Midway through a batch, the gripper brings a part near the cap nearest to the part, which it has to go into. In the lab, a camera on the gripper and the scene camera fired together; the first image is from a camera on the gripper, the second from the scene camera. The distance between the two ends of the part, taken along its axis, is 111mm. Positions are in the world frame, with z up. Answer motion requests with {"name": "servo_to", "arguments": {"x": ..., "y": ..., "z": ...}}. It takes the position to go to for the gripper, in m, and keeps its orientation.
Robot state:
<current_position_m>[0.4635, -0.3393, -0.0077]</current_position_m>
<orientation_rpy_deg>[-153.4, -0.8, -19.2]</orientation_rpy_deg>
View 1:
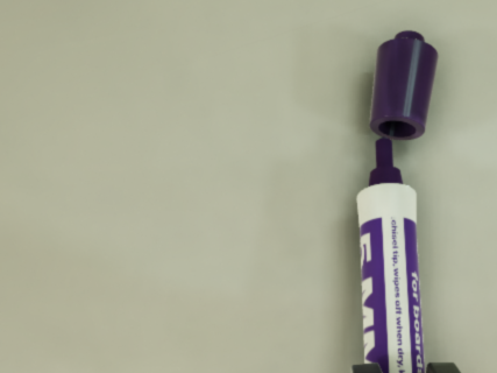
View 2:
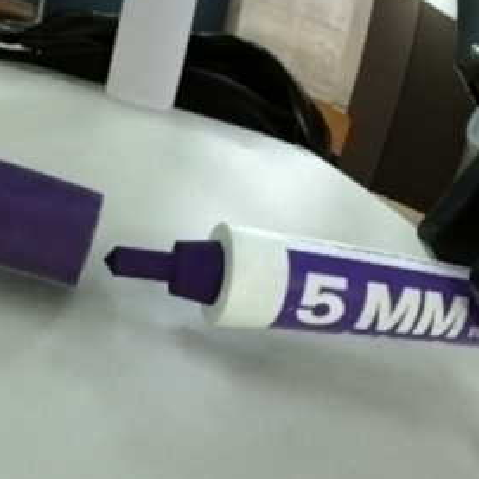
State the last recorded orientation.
[-153.4, -0.8, -19.2]
